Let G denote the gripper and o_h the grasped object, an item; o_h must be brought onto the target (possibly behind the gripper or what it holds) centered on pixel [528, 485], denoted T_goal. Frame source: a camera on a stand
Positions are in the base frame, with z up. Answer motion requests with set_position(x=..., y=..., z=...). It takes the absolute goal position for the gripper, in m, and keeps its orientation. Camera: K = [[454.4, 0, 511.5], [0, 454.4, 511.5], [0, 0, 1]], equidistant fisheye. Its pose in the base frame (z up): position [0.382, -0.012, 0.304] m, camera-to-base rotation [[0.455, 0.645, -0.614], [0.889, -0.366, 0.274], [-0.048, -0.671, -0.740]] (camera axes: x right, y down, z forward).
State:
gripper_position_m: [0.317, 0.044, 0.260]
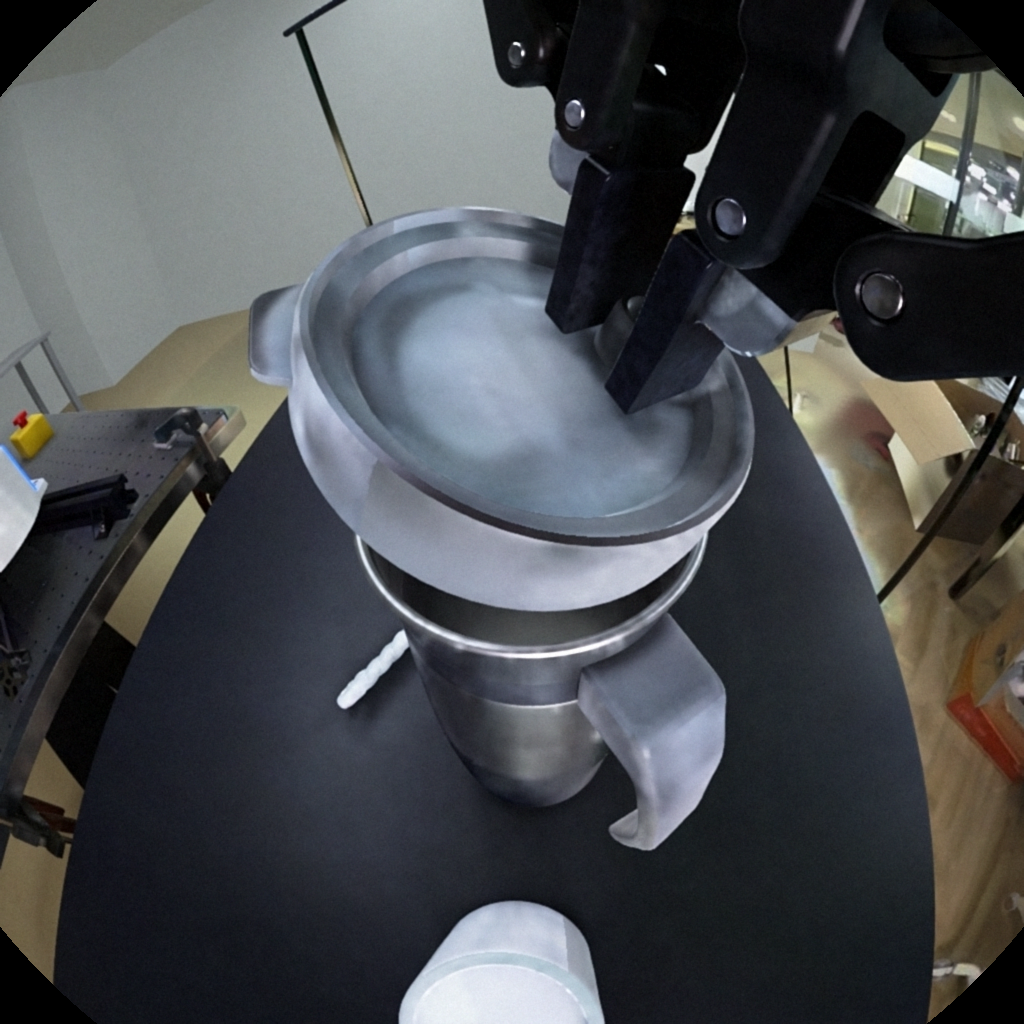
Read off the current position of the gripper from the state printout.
[0.317, 0.044, 0.260]
